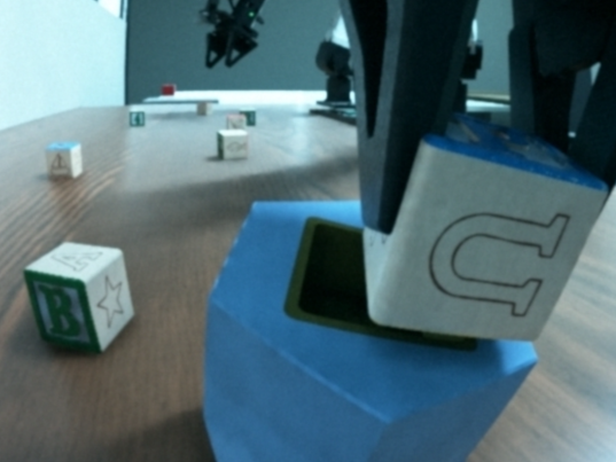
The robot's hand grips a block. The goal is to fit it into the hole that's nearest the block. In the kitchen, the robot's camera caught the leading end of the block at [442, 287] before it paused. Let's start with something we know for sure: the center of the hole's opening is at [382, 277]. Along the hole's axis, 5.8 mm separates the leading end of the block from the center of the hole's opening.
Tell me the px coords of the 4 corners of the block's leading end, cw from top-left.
[361, 234], [491, 259], [539, 345], [368, 325]
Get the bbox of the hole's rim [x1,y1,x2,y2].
[296, 221, 466, 342]
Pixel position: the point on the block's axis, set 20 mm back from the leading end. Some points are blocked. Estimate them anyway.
[478, 193]
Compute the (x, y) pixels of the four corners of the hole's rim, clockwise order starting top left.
[315, 221], [443, 251], [466, 342], [296, 310]
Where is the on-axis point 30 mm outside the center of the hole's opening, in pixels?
[428, 145]
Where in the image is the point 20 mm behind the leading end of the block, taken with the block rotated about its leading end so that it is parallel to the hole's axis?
[481, 196]
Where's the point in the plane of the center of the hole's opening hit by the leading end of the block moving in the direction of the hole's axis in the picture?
[432, 309]
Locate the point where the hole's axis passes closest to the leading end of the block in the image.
[390, 255]
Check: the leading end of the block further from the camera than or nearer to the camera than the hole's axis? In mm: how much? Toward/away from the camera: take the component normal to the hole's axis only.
3.9 mm nearer
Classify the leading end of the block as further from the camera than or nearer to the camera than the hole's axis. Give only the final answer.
nearer
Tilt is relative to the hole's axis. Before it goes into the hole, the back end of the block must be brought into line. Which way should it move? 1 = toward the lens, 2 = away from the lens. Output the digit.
1
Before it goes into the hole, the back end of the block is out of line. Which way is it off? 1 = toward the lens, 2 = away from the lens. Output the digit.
2
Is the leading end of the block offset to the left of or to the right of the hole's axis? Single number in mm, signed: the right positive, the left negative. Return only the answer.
11.7
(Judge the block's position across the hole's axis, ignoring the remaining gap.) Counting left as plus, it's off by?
-11.7 mm
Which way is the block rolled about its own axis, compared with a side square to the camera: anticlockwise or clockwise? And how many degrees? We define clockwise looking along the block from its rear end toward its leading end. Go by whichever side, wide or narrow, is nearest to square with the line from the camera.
22 deg anticlockwise
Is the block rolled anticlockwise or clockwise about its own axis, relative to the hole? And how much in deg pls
2 deg anticlockwise
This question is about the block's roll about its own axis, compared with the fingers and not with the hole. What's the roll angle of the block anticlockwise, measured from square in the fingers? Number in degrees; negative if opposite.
-5
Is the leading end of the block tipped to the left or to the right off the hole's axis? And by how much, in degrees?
2 deg right
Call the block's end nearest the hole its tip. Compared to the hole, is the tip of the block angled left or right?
Right.
